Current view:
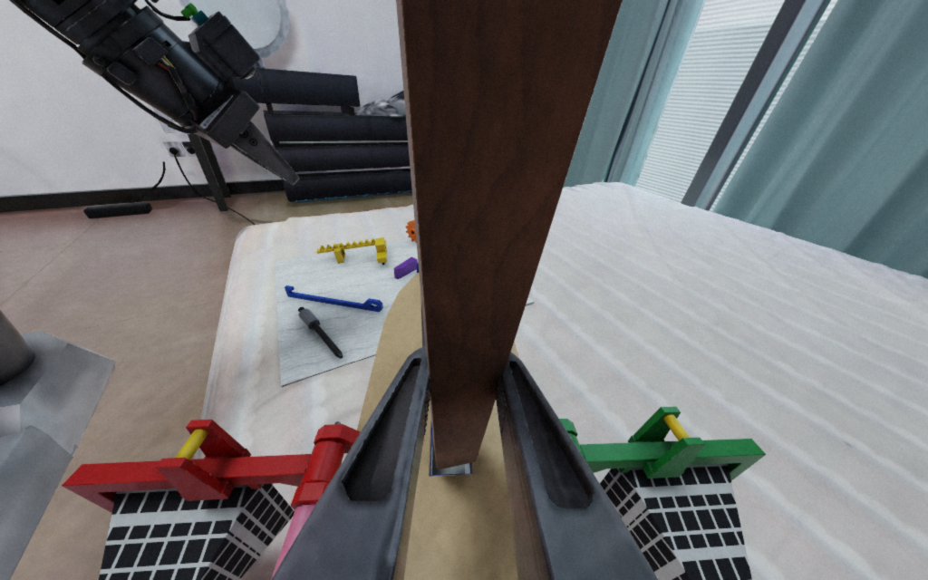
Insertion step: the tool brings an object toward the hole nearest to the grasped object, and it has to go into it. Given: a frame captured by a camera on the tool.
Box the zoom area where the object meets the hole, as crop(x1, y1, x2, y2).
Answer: crop(390, 370, 590, 570)
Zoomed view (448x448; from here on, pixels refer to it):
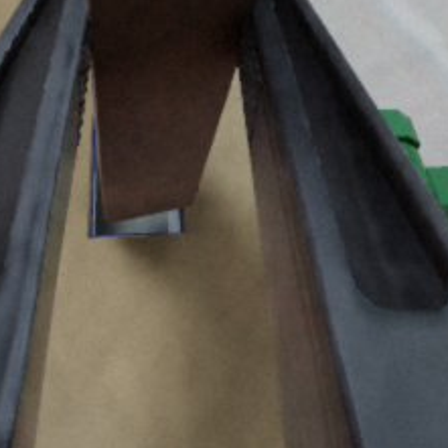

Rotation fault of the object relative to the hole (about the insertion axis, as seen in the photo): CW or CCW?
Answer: CCW

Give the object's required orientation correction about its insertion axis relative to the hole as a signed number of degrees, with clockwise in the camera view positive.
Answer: 8°

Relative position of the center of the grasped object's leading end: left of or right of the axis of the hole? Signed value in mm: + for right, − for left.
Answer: 1.5

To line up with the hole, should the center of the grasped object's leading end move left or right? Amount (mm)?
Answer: Left, 1.5 mm

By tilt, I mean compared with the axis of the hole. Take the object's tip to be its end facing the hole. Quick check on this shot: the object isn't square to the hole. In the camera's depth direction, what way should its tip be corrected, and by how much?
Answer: Toward the camera, 11°

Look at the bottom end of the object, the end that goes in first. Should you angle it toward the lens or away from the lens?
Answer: toward

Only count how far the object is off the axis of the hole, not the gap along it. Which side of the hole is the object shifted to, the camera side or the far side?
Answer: The camera side, 3.4 mm.

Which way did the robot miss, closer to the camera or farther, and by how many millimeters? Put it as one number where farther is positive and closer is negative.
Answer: -3.4 mm
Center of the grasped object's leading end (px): (141, 168)
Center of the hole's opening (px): (135, 171)
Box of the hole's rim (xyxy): [88, 114, 185, 237]
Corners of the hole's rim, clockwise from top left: (92, 116), (176, 114), (185, 233), (88, 237)
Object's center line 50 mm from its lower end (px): (147, 94)
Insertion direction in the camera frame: [-0.06, 0.82, 0.57]
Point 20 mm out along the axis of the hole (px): (138, 131)
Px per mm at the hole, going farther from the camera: 3.8
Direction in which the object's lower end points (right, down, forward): [-0.05, 0.69, 0.72]
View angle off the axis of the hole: 26 deg
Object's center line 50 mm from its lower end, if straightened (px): (150, 50)
